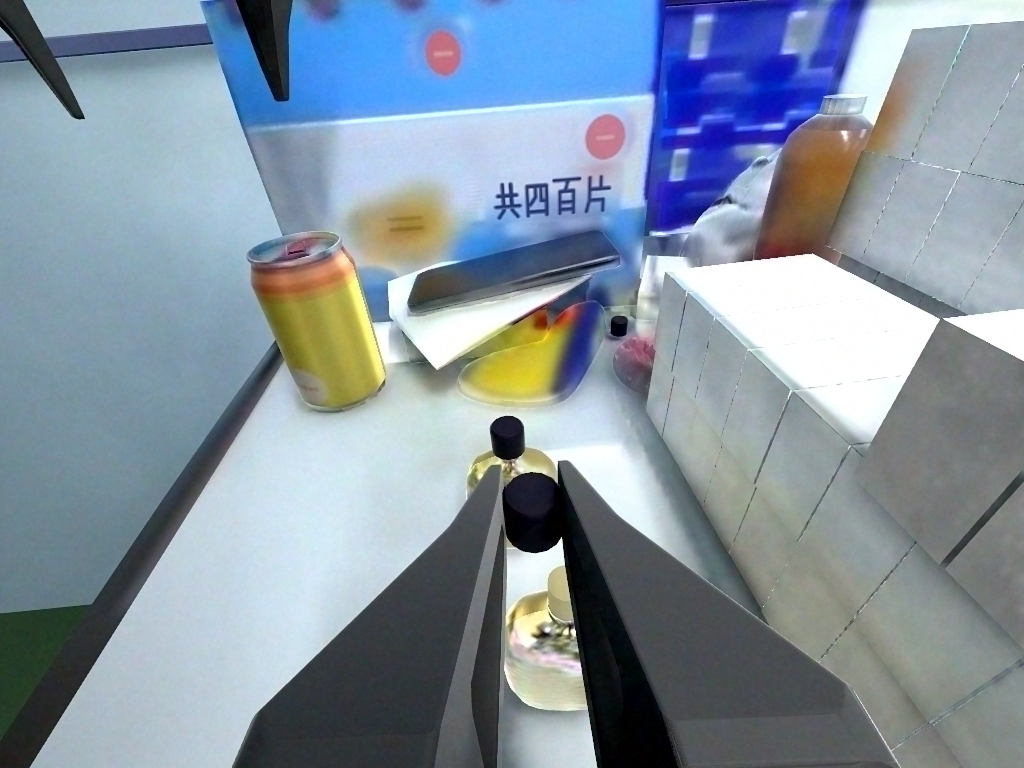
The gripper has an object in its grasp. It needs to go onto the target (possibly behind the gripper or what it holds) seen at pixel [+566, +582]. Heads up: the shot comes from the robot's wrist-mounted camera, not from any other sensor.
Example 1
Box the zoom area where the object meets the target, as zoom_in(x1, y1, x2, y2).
zoom_in(430, 490, 620, 680)
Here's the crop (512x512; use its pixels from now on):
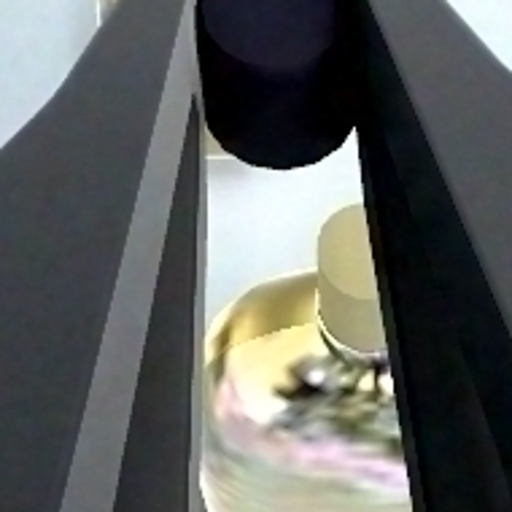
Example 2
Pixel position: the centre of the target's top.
(367, 249)
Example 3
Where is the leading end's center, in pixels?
(280, 103)
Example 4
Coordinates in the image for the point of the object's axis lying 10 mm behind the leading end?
(276, 35)
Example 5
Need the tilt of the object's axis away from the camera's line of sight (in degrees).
36
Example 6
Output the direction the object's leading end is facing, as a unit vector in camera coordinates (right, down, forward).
[0.07, 0.81, 0.58]
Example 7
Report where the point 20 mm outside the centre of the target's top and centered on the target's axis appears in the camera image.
(367, 145)
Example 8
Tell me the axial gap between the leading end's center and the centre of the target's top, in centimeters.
3.16
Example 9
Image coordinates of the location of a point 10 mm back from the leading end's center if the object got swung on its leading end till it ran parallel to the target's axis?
(276, 36)
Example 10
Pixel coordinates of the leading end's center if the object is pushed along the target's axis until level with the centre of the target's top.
(292, 276)
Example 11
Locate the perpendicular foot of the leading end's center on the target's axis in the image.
(367, 74)
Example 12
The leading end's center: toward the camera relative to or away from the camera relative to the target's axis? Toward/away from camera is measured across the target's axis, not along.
toward
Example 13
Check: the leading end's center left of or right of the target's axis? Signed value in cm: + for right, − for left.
-0.85
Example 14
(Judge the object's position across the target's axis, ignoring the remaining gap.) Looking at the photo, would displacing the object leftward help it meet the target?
No
